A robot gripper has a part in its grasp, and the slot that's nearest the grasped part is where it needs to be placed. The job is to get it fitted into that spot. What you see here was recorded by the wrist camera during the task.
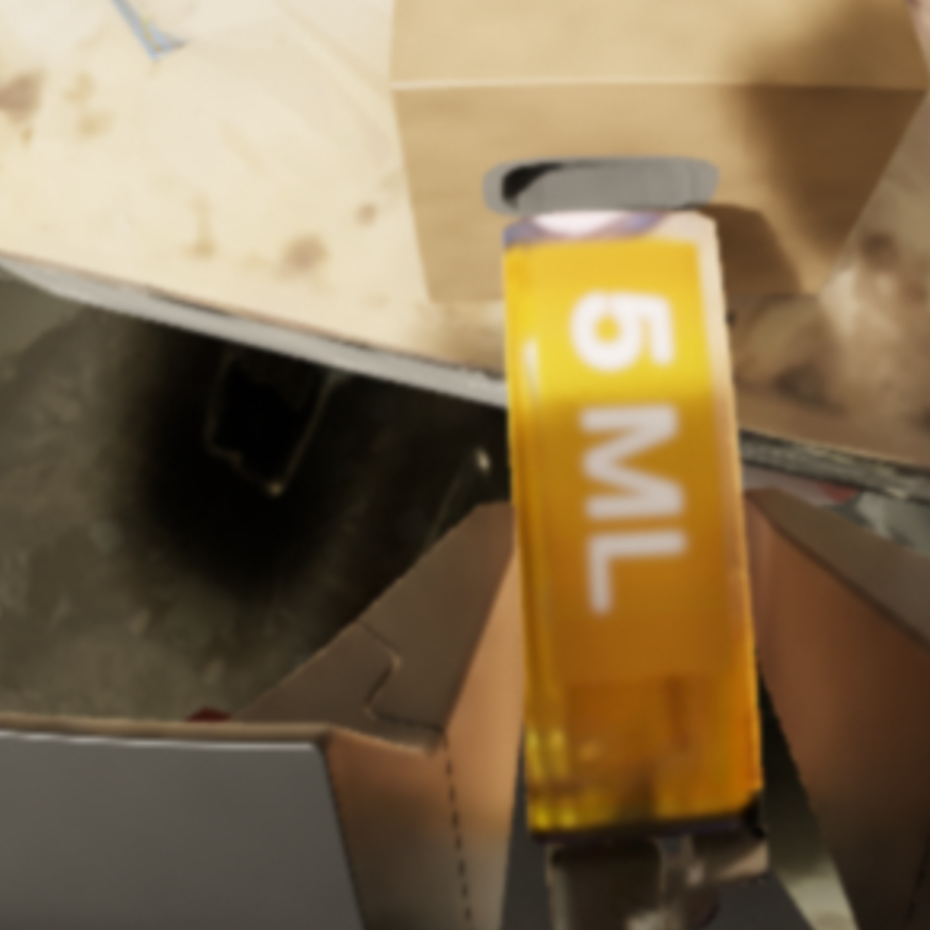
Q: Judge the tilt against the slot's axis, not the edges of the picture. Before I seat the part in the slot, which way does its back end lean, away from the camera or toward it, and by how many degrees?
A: Away from the camera, by 7.8 degrees.
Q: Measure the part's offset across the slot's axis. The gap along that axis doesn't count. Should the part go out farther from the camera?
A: Yes
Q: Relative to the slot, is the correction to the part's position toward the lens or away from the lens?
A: Away from the lens
